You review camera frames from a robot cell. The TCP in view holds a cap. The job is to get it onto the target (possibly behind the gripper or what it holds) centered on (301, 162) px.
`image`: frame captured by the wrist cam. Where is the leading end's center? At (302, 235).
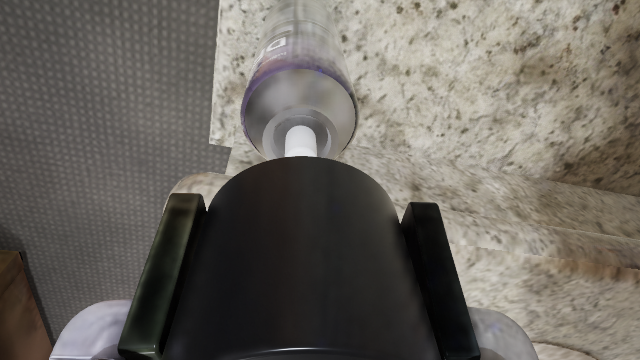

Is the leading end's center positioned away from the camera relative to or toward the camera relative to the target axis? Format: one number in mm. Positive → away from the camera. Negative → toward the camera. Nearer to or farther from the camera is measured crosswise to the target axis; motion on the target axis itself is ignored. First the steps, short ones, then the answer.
Leading end at (302, 235), target at (301, 162)
Gap along the axis ≈ 40.6 mm
Pushed straight on, it lands at (301, 153)
Its miss has a component of 8.9 px toward the camera
Scale that way ≈ 2.32 px/mm
Offset = 8.9 / 2.32 = 3.8 mm
Answer: -3.8
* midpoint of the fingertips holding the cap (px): (304, 210)
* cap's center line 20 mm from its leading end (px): (303, 298)
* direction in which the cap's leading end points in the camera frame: [-0.04, -0.59, 0.81]
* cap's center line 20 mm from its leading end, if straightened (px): (303, 299)
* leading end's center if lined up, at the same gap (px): (302, 245)
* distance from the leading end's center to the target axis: 3.8 mm
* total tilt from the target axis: 1 deg
